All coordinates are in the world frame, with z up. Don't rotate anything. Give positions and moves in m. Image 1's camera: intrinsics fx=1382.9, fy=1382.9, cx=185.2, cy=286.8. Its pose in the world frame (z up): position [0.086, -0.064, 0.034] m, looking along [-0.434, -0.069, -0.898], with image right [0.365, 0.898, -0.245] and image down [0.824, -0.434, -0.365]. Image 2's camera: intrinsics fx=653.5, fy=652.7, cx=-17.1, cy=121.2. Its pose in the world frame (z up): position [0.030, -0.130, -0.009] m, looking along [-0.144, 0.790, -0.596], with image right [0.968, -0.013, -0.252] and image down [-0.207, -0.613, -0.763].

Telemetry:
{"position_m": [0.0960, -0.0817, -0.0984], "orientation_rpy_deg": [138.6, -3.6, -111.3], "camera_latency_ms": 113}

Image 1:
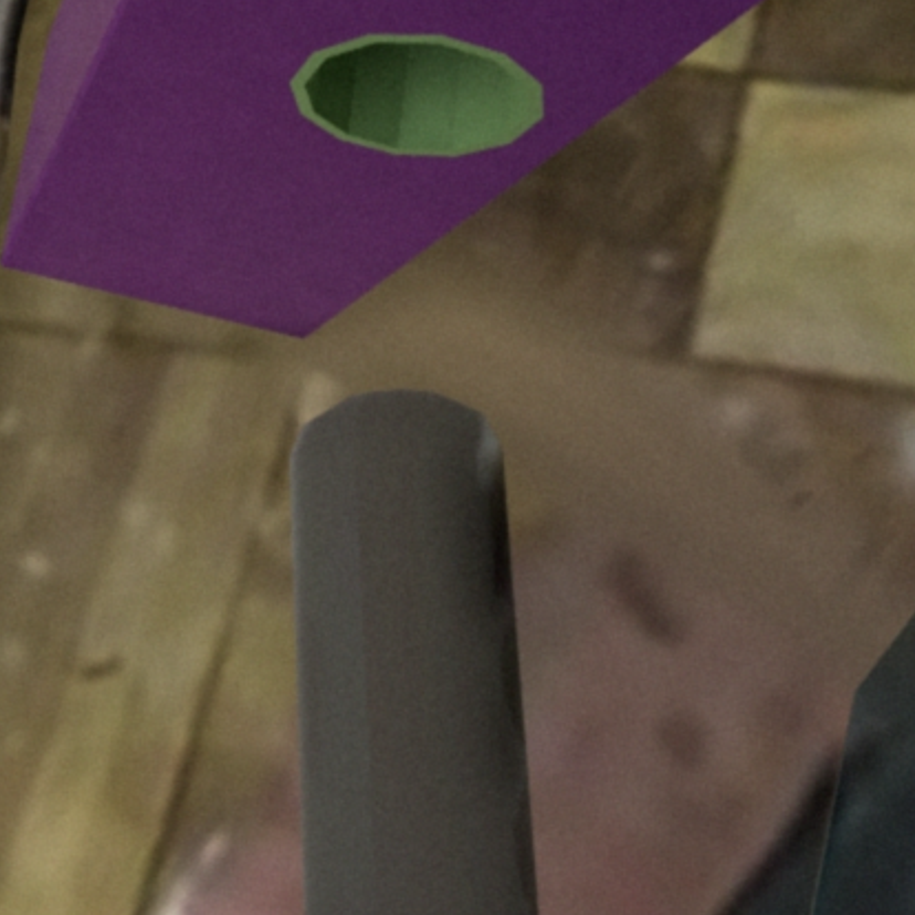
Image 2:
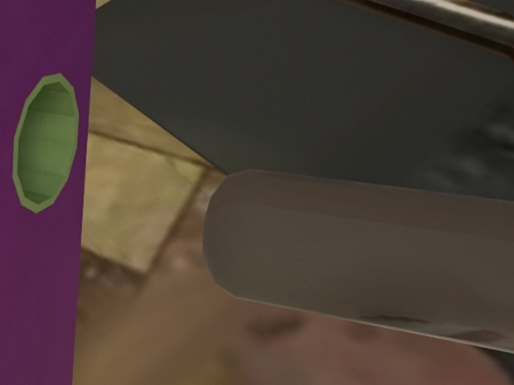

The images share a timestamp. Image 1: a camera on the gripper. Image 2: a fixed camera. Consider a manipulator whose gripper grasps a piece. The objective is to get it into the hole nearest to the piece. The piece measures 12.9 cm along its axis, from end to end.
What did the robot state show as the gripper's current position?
[0.0960, -0.0817, -0.0984]
